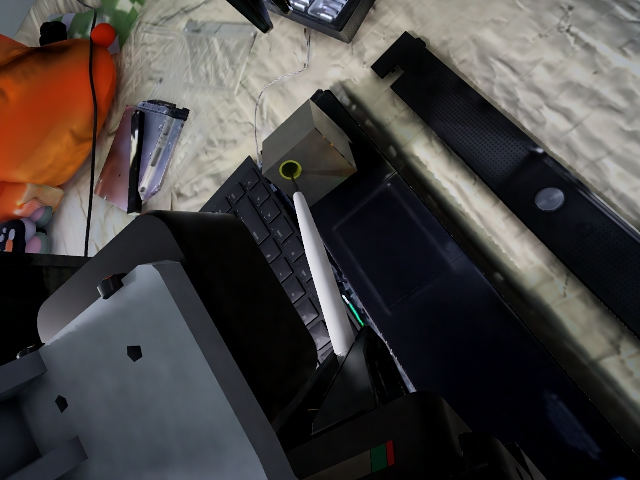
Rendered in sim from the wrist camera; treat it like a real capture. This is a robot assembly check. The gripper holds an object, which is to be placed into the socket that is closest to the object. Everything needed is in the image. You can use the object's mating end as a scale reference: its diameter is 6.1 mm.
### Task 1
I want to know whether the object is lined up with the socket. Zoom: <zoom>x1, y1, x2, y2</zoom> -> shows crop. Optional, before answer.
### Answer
<zoom>240, 120, 340, 220</zoom>
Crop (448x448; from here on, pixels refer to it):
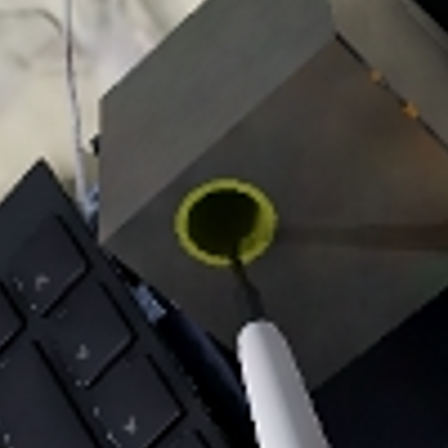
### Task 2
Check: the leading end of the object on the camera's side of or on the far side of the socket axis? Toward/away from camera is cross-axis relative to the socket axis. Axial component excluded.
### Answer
far side
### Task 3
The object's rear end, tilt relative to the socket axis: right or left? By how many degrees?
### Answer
right, 8°
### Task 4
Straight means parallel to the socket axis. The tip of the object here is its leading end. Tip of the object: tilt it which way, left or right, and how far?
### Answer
8° to the right
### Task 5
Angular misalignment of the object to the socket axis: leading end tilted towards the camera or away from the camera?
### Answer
towards
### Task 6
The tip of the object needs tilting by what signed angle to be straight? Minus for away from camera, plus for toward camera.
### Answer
-9°
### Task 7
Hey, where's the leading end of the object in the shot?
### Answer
(229, 240)
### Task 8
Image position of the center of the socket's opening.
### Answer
(226, 224)
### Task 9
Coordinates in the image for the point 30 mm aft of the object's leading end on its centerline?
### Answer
(276, 392)
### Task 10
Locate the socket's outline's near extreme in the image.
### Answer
(223, 188)
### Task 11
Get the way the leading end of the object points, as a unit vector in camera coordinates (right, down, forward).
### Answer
[-0.25, -0.76, 0.59]
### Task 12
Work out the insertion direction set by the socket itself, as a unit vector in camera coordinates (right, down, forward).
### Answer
[-0.11, -0.69, 0.72]
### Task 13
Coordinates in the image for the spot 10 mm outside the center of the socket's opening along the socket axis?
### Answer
(229, 264)
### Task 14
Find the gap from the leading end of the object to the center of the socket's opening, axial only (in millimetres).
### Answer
1.6 mm
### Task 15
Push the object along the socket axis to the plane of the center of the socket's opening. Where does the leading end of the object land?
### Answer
(228, 234)
